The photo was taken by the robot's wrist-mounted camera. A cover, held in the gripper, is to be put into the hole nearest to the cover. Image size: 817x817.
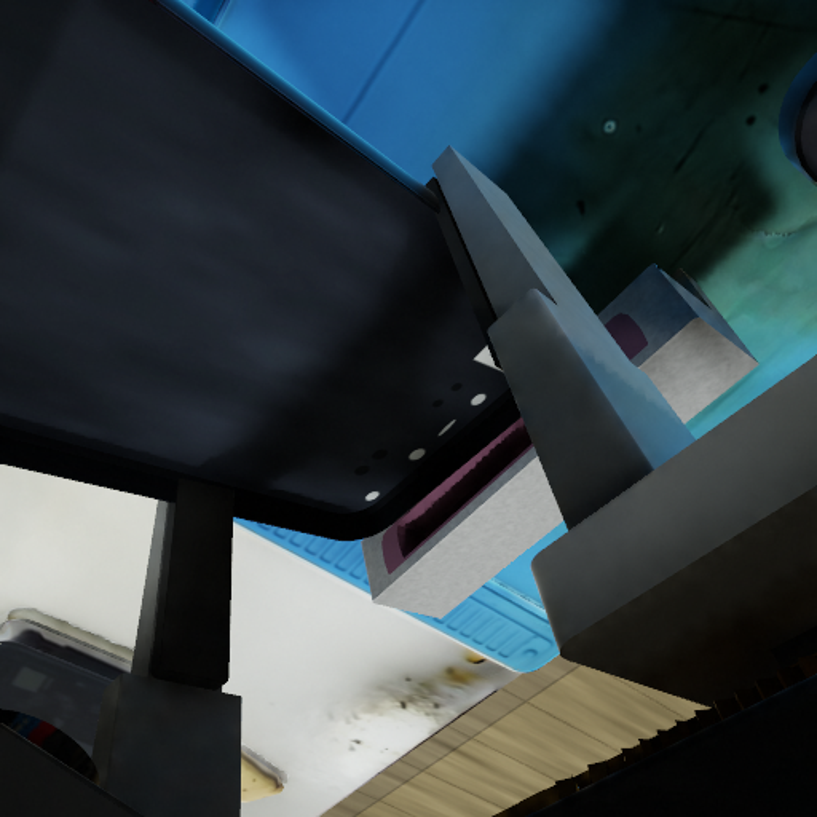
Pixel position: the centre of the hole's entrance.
(494, 454)
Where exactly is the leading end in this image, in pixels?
(472, 442)
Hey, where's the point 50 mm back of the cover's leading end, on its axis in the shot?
(290, 365)
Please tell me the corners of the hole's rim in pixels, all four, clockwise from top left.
(394, 526), (602, 330), (623, 361), (402, 559)
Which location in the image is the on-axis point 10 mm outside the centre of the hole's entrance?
(466, 441)
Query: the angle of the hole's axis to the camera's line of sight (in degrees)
48°
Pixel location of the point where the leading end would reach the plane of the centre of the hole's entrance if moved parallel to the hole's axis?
(528, 467)
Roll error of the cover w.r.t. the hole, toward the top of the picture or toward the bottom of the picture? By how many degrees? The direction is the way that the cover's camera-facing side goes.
Down, 1°
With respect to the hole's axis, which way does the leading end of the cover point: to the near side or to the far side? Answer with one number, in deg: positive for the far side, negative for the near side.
8
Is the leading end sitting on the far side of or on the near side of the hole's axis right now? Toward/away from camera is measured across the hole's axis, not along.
Near side
